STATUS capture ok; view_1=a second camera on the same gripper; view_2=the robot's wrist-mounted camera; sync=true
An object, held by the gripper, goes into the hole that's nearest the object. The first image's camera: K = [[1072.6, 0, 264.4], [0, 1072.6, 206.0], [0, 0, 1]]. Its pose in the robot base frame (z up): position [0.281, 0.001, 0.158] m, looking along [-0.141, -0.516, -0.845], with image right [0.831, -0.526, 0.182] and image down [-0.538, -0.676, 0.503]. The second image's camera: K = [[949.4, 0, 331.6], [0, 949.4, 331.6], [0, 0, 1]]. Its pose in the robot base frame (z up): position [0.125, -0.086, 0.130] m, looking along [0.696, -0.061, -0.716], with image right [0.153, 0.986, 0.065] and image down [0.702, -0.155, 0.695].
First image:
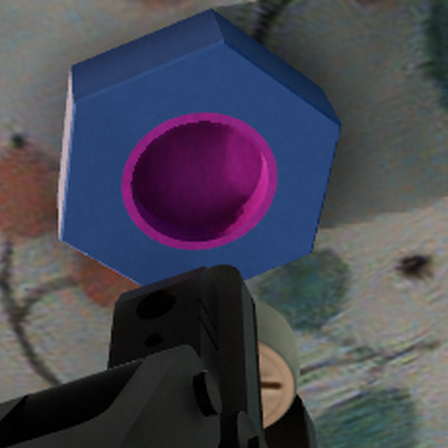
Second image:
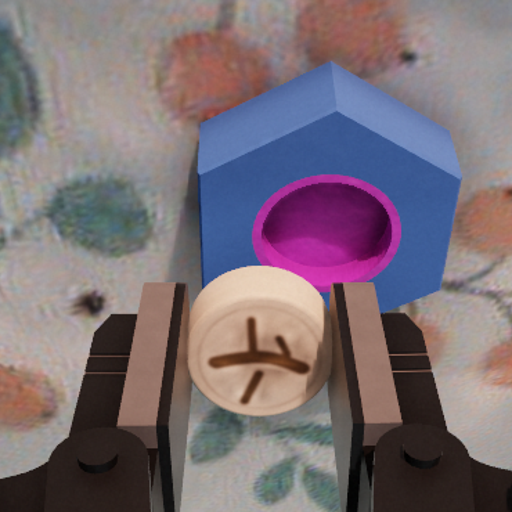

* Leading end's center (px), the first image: [226, 345]
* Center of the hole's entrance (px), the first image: [200, 183]
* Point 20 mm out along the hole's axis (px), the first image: [215, 239]
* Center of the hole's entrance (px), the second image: [327, 236]
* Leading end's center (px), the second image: [259, 326]
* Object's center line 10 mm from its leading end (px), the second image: [259, 359]
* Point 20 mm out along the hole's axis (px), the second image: [333, 303]
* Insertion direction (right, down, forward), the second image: [-0.07, -0.70, 0.72]
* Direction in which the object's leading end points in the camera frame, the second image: [-0.07, -0.54, 0.84]
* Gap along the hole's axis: 31.5 mm
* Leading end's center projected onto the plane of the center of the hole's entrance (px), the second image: [258, 215]
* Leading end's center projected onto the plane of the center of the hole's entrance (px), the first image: [202, 248]
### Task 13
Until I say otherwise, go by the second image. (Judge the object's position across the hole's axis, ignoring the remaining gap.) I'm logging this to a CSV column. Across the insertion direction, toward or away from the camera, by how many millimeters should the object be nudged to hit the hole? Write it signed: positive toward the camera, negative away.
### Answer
-6.2
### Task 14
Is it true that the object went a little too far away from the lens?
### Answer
No
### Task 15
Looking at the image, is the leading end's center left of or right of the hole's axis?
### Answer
Left
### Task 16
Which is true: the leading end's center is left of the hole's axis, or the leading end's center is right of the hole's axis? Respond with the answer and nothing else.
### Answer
Left
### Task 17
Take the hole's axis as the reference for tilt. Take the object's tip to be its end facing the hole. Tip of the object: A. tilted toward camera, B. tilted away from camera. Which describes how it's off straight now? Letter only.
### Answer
B
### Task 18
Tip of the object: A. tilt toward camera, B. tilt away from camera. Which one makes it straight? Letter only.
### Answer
A
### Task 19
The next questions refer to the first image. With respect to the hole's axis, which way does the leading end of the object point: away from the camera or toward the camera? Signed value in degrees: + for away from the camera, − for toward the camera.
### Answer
-3
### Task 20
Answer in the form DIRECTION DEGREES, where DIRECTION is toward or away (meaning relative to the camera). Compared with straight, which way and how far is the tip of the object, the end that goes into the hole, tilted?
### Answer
toward 3
